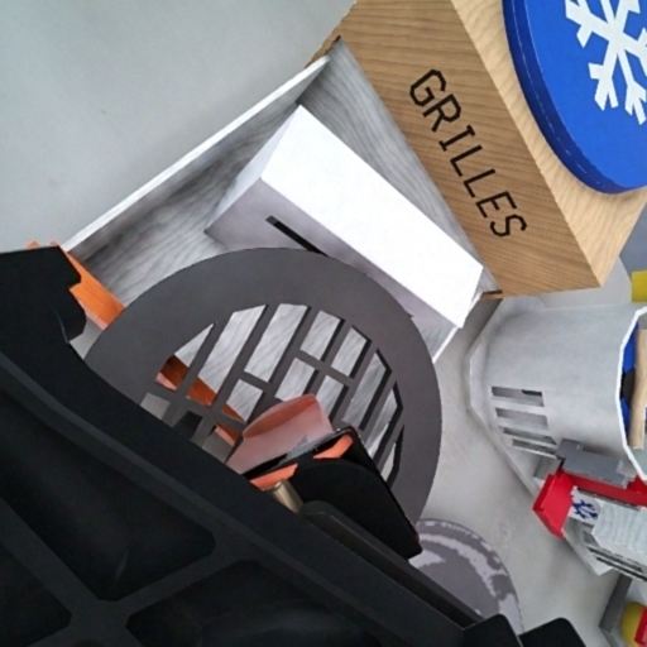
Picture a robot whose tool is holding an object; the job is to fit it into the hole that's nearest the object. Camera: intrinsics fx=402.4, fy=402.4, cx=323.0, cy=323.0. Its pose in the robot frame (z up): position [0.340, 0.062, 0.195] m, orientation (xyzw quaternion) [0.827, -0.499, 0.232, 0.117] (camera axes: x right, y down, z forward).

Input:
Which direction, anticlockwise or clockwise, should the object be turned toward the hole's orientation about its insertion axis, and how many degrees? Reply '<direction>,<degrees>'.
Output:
clockwise,3
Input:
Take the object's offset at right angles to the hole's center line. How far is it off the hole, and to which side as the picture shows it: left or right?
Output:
10.2 mm to the right
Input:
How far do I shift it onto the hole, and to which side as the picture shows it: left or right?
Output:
10.2 mm to the left
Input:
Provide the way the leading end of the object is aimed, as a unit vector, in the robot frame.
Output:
[0.99, -0.01, 0.12]
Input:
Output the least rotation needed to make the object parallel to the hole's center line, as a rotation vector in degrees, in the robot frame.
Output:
[0, 7, 0]
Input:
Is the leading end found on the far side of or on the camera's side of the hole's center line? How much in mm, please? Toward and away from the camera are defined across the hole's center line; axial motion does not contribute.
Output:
19.5 mm to the camera's side
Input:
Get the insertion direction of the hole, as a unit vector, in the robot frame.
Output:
[1.00, 0.00, 0.00]
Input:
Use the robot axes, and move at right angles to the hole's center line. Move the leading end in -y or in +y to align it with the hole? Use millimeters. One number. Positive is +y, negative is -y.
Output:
0.0
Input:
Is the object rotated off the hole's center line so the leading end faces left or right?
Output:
Right
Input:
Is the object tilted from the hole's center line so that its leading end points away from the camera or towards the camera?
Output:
Towards
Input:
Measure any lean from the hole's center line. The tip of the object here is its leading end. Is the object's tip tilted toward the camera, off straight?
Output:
Yes.
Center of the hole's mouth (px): (345, 272)
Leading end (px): (368, 278)
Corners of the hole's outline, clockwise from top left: (272, 224), (278, 220), (408, 313), (399, 314)
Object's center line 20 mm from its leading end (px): (346, 320)
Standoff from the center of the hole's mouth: 6.8 mm
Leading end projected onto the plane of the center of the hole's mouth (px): (374, 264)
